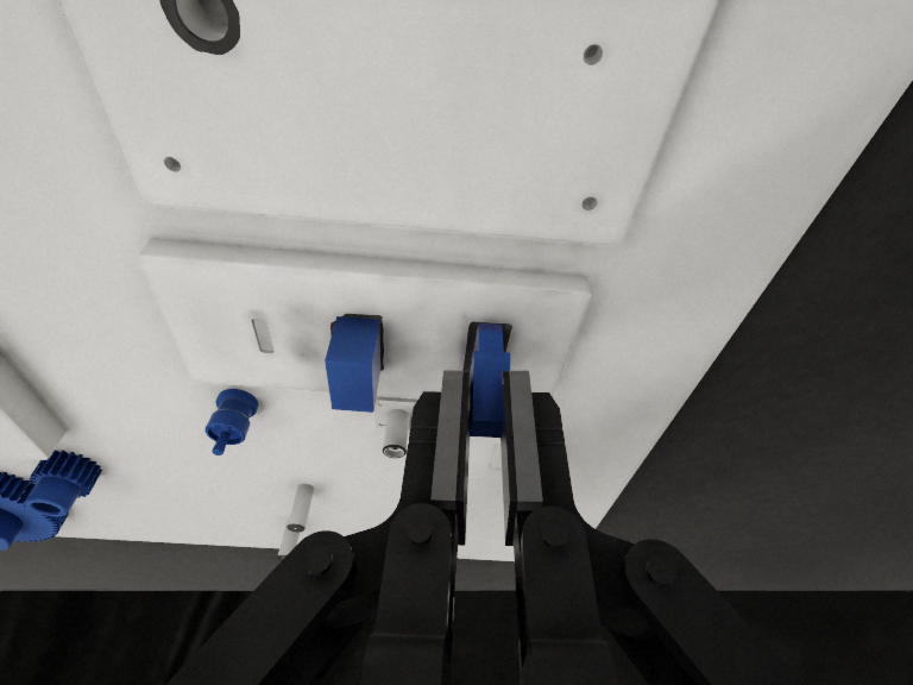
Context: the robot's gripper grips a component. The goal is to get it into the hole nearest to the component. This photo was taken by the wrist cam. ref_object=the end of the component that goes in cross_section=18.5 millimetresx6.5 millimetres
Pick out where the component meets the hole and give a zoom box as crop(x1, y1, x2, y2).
crop(390, 260, 600, 470)
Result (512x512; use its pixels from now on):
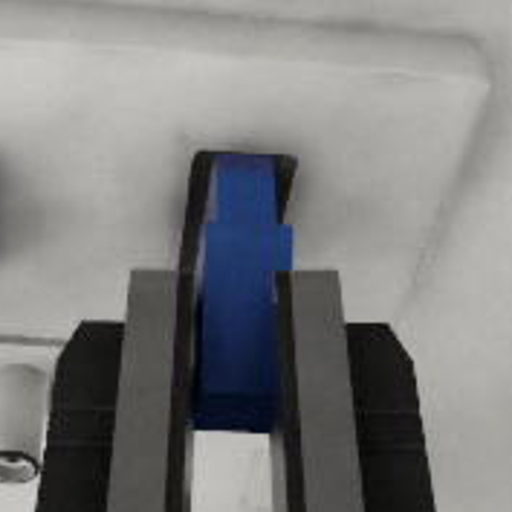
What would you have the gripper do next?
Tilt the component's tail end 10 degrees to the near side, pivoting on its leading end. Move the component 5.8 mm to the far side. Then guide it straight in.
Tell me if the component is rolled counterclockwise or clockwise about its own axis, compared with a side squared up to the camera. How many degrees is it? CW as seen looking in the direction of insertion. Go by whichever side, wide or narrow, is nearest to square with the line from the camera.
8 degrees clockwise
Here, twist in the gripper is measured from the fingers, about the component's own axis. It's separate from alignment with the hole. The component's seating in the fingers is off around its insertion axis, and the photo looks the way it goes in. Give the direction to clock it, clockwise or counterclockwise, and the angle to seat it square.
counterclockwise, 6°
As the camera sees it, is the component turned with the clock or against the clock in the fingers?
with
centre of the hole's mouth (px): [232, 224]
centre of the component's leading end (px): [234, 201]
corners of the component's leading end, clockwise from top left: [215, 153], [273, 156], [250, 244], [198, 241]
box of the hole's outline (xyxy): [192, 164, 276, 278]
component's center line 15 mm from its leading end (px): [236, 315]
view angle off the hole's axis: 47 degrees
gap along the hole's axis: 1.7 mm
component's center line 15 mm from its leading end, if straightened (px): [237, 302]
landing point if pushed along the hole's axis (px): [233, 190]
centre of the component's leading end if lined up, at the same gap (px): [233, 234]
